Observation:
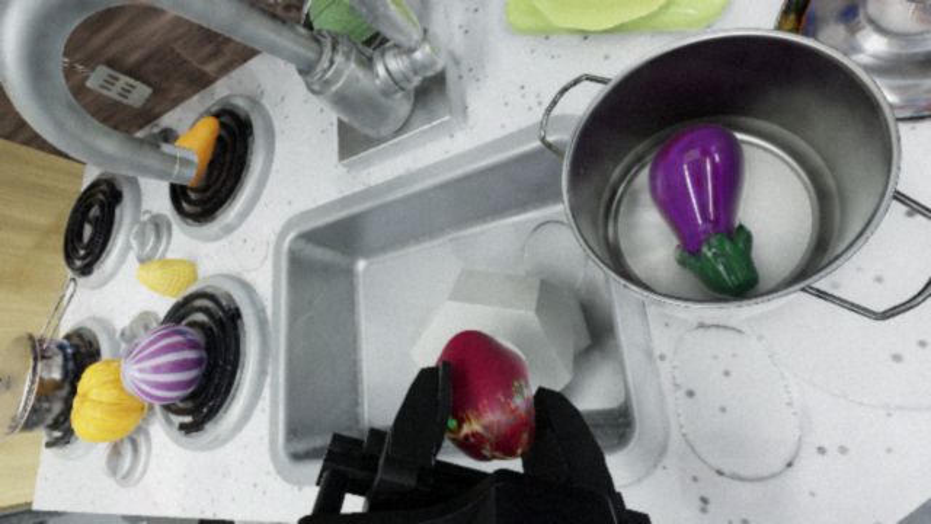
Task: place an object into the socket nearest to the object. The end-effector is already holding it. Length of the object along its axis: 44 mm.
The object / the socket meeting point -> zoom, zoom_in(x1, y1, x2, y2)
zoom_in(320, 124, 720, 524)
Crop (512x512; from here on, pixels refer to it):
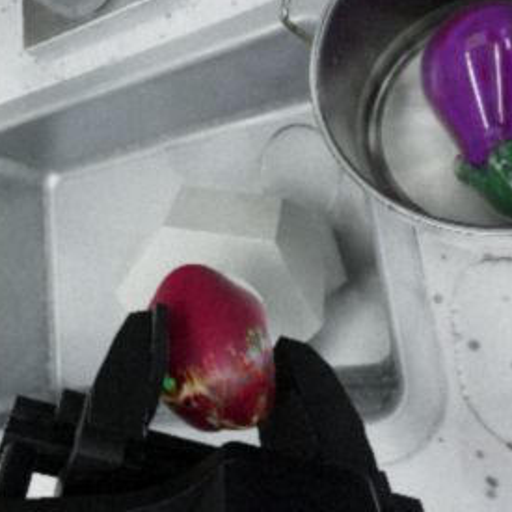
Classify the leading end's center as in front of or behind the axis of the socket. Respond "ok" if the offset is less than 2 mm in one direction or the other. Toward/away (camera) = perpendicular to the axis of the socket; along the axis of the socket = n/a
in front
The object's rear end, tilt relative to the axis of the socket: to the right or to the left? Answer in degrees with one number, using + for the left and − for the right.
-13
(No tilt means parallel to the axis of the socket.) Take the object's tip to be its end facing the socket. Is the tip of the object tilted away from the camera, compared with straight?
Yes
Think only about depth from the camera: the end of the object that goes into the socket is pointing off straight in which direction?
Away from the camera
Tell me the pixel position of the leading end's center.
(204, 322)
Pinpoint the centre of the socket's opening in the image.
(214, 310)
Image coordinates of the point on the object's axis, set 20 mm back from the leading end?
(209, 359)
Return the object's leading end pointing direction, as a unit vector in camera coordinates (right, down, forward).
[-0.04, -0.31, 0.95]
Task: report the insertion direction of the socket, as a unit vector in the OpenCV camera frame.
[0.23, -0.47, 0.85]
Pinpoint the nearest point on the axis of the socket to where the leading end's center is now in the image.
(196, 377)
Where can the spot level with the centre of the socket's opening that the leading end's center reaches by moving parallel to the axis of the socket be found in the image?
(222, 258)
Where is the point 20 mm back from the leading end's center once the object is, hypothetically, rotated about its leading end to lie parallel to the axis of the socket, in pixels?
(190, 368)
